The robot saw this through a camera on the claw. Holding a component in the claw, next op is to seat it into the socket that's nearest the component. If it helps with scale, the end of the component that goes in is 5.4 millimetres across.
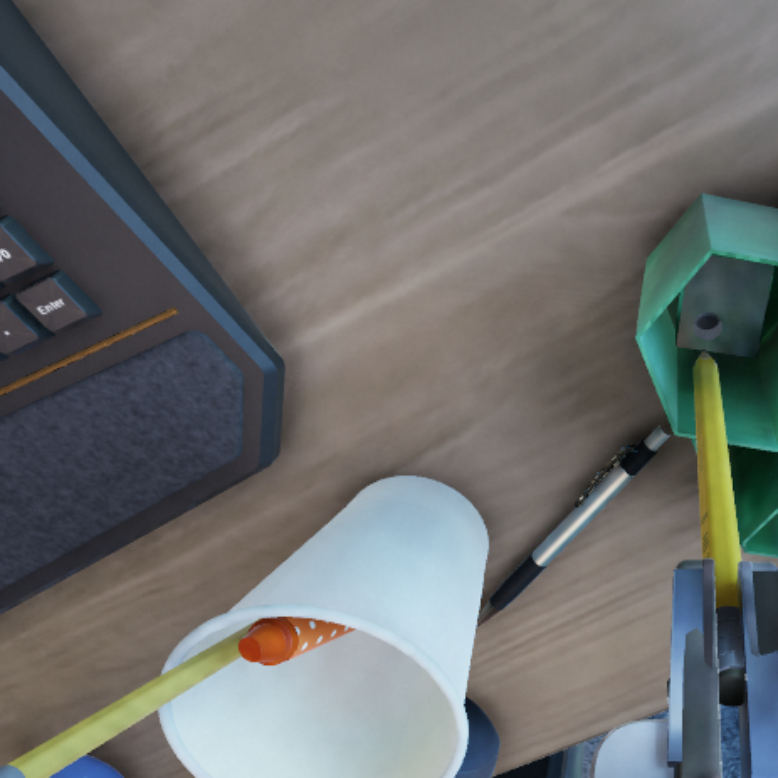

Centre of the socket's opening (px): (707, 326)
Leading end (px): (703, 349)
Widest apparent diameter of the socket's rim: 29 px
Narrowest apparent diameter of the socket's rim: 28 px
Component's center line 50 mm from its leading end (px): (709, 415)
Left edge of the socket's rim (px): (693, 327)
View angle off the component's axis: 20.0°
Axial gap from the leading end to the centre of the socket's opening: 12.9 mm
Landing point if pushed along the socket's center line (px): (702, 337)
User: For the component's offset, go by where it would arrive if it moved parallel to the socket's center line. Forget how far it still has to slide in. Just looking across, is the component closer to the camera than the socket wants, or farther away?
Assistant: farther away
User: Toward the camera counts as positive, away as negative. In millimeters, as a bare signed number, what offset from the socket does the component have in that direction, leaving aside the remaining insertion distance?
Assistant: -3.6
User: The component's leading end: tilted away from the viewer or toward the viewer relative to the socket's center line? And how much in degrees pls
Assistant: Toward, 0.9°
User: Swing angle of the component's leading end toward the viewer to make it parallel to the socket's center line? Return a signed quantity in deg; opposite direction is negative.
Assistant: -0.9
